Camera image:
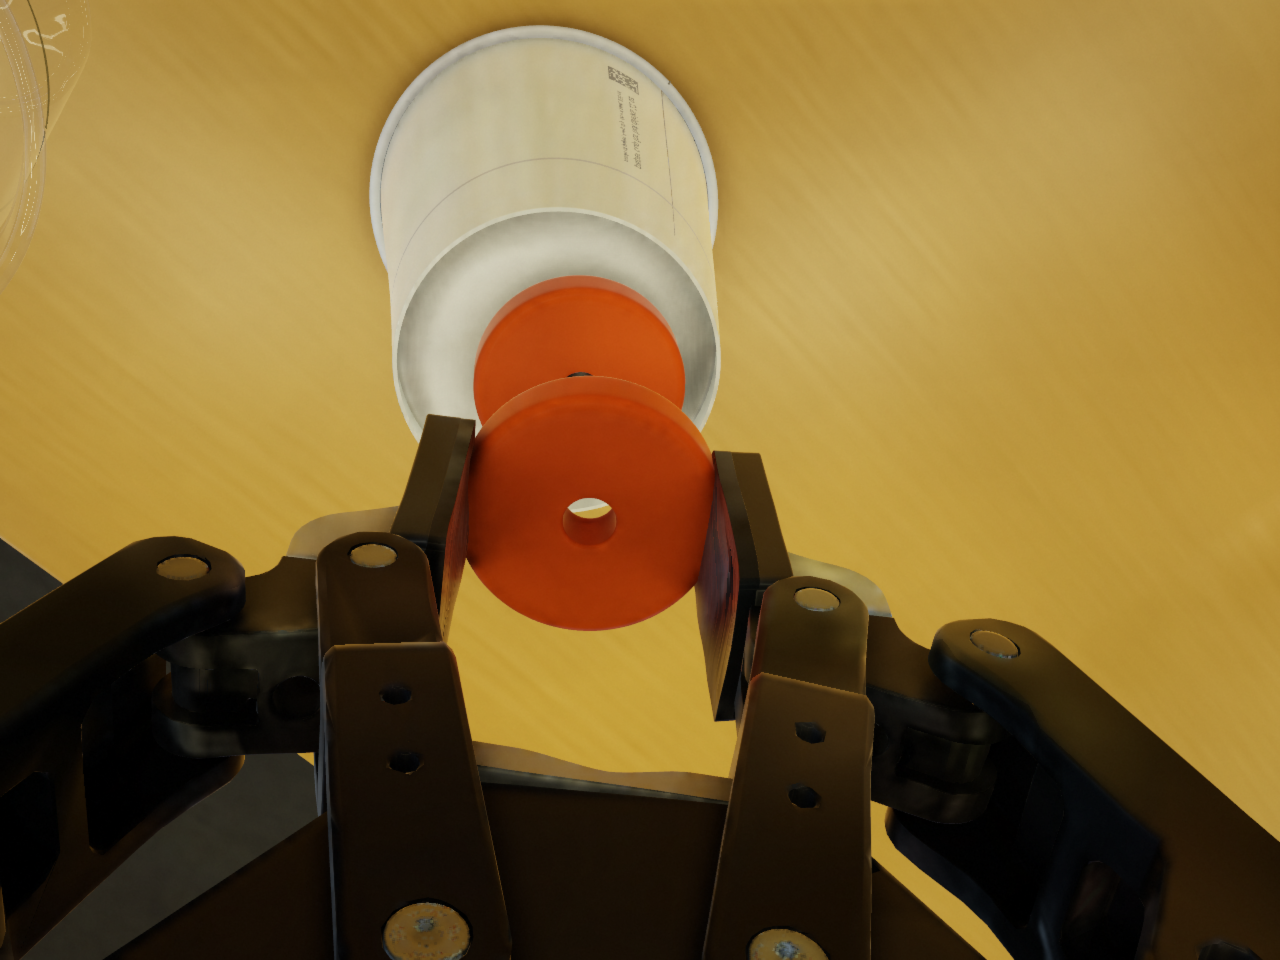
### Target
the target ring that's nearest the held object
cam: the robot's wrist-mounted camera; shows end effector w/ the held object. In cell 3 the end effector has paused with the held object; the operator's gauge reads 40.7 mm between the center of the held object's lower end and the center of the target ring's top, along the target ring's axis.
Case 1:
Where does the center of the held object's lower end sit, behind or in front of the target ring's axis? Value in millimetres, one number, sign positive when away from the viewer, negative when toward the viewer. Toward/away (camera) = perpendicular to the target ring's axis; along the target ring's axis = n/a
-2.0
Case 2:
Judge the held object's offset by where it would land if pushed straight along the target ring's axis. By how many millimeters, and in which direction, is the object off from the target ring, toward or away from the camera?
2.0 mm toward the camera
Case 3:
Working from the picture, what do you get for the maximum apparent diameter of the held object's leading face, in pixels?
255
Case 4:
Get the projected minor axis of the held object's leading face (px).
226
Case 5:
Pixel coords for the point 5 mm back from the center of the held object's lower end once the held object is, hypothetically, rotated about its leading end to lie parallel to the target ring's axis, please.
(591,507)
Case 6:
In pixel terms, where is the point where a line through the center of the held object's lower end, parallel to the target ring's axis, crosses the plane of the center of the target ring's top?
(578,382)
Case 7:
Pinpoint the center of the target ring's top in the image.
(580,392)
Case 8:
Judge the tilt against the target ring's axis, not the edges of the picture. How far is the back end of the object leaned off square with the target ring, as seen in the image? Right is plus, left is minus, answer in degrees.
-3°
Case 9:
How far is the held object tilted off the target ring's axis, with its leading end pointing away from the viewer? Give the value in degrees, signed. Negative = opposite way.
1
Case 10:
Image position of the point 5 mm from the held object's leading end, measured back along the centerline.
(589,506)
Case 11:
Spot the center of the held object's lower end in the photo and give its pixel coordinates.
(590,491)
